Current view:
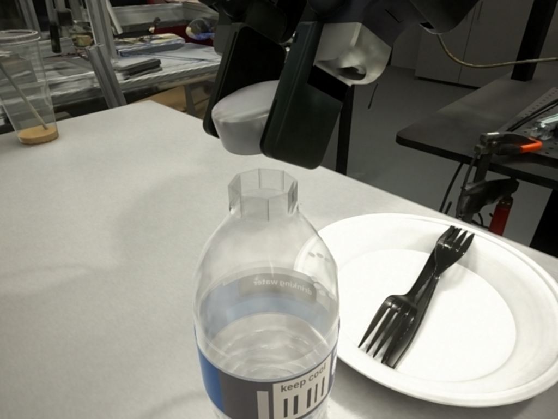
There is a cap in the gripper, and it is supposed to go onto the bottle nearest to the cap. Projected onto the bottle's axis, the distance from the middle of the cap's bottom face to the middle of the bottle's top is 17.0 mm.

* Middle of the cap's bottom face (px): (265, 132)
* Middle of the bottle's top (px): (263, 183)
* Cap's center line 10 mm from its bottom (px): (257, 104)
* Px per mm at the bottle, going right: 2.9
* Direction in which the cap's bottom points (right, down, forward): [0.24, 0.77, 0.59]
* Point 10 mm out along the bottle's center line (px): (262, 156)
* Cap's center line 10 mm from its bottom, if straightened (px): (264, 102)
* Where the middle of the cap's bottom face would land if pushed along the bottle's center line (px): (266, 178)
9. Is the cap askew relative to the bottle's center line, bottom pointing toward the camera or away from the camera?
Away
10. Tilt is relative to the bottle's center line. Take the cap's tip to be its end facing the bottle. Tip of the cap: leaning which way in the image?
Right
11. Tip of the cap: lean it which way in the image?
Left
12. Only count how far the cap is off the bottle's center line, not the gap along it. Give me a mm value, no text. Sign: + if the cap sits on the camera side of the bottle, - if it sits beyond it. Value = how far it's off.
-3.2
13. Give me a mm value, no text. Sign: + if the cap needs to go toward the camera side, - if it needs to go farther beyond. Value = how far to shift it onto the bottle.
3.2
